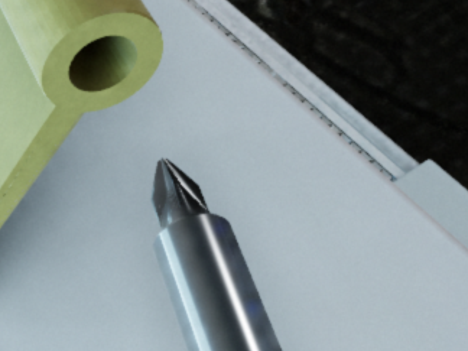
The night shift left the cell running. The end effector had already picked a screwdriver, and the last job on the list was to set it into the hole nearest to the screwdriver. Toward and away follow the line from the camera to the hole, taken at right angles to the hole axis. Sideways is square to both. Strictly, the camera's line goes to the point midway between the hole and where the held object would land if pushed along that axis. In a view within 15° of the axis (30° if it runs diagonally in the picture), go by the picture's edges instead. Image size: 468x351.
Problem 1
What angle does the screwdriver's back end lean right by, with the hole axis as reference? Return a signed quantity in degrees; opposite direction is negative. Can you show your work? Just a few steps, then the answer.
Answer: Leading end at (162, 160)
20 mm back along its center line: (216, 303)
If it were straight, that would be at (237, 291)
The difference has a component of 24.7 px left
At about 9.15 px/mm, that's 24.7 / 9.15 = 2.7 mm
Its back end leans asin(2.7 / 20) = 8° that way, so its leading end points right
=> -8

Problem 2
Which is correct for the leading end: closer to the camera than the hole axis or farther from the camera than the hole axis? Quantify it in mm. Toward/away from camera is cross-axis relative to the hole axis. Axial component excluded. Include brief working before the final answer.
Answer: Leading end at (162, 160), hole at (103, 64)
Gap along the axis ≈ 19.1 mm
Pushed straight in, it lands at (104, 59)
Its miss has a component of 3.6 px closer to the camera
Scale that way ≈ 4.93 px/mm
Offset = 3.6 / 4.93 = 0.7 mm
=> 0.7 mm closer

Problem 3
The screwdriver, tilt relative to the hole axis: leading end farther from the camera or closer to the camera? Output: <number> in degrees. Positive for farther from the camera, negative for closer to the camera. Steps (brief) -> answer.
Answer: Leading end at (162, 160)
20 mm back along its center line: (216, 303)
If it were straight, that would be at (237, 291)
The difference has a component of 1.4 px farther from the camera
At about 4.57 px/mm, that's 1.4 / 4.57 = 0.3 mm
Its back end leans asin(0.3 / 20) = 1° that way, so its leading end points closer to the camera
=> -1
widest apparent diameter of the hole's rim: 74 px
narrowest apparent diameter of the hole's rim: 49 px
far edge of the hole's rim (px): (115, 85)
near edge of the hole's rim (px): (90, 42)
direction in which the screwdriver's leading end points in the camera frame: [-0.21, -0.68, 0.70]
